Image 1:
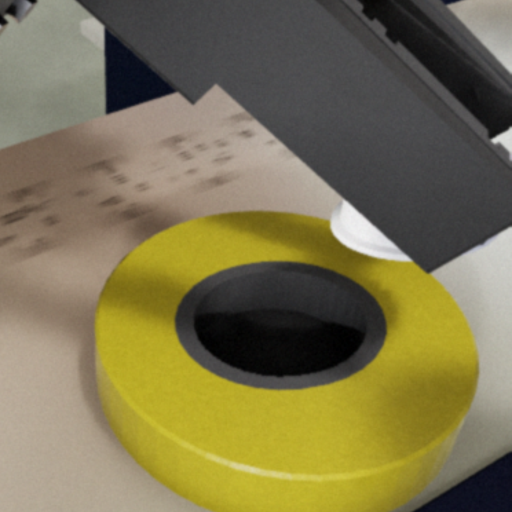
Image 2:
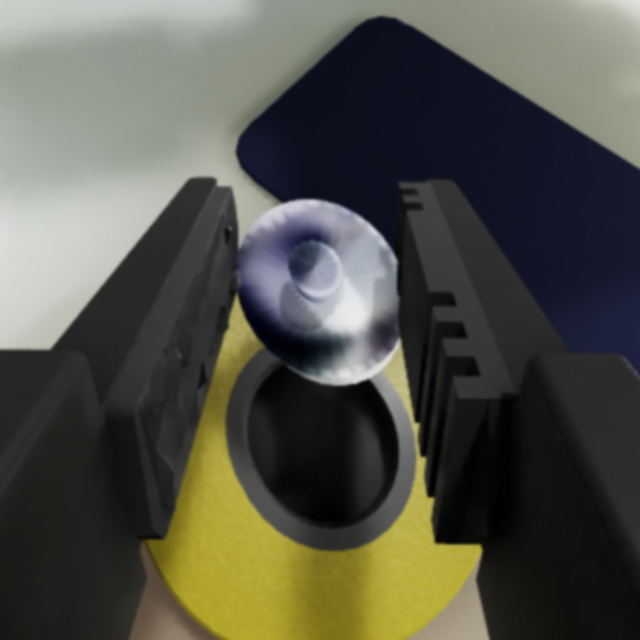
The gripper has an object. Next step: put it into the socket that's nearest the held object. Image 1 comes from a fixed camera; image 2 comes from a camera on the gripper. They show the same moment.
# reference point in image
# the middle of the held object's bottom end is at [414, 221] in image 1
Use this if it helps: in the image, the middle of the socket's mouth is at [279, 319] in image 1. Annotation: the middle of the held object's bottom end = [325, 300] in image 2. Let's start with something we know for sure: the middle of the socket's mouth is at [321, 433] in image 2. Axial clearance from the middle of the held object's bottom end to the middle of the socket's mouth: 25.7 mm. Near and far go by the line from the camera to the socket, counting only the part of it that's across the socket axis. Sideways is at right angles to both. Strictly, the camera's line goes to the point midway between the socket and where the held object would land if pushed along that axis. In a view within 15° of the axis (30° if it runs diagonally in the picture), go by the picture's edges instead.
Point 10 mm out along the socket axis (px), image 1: [286, 277]
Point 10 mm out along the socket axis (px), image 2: [324, 430]
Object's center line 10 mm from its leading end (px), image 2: [323, 287]
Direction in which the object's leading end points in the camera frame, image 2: [0.00, 0.32, 0.95]
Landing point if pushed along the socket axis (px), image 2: [317, 338]
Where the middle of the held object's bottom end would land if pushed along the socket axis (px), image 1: [379, 341]

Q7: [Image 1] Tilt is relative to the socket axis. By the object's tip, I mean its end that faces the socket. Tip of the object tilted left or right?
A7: Right

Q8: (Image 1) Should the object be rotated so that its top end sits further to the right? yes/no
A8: yes

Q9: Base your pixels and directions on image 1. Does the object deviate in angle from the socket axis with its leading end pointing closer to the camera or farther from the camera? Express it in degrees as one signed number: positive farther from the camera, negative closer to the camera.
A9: -5

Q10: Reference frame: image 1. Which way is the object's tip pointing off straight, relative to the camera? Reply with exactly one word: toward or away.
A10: toward

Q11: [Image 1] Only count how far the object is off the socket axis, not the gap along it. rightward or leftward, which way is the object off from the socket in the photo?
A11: rightward

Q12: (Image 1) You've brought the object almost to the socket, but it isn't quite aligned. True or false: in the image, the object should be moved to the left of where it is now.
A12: True
